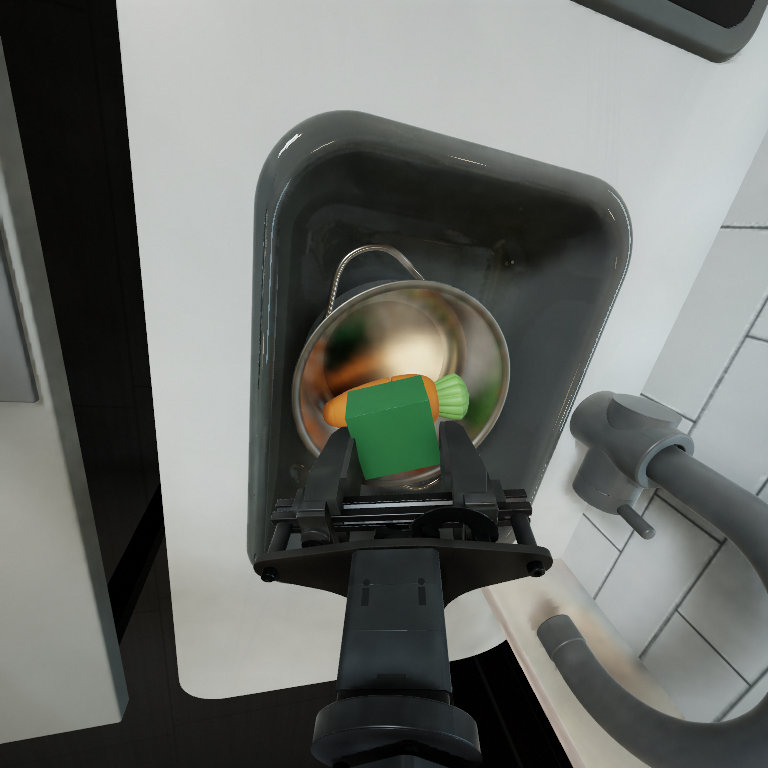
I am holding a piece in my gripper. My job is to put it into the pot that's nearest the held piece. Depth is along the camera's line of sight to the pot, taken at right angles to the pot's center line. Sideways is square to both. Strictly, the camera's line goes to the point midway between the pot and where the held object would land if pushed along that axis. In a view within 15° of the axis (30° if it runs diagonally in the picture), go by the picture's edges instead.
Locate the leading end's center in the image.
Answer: [391, 413]
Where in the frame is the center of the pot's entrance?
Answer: [408, 396]
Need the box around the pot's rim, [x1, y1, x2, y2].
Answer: [297, 286, 505, 483]
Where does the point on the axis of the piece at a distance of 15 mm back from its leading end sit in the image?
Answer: [393, 428]
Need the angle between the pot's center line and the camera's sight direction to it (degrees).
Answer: 32
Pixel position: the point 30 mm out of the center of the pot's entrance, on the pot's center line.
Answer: [426, 424]
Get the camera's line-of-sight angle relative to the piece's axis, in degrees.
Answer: 32
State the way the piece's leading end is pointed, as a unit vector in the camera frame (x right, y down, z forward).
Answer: [-0.05, -0.45, 0.89]
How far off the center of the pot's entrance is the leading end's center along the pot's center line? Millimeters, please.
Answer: 4.3 mm
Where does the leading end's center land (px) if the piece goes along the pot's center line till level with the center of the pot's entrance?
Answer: [389, 409]
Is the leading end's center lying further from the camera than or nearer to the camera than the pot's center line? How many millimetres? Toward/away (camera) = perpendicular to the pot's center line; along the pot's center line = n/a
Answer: 0.9 mm further
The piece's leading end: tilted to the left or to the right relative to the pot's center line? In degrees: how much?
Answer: 11° right
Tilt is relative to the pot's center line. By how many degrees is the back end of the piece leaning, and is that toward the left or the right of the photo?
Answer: 11°, toward the left.
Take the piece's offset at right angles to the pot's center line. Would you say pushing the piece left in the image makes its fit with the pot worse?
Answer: Yes
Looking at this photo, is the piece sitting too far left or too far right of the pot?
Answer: It's sitting too far left.
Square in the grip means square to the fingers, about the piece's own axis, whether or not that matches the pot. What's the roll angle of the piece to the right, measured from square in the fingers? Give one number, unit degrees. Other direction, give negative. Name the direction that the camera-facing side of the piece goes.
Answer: -7
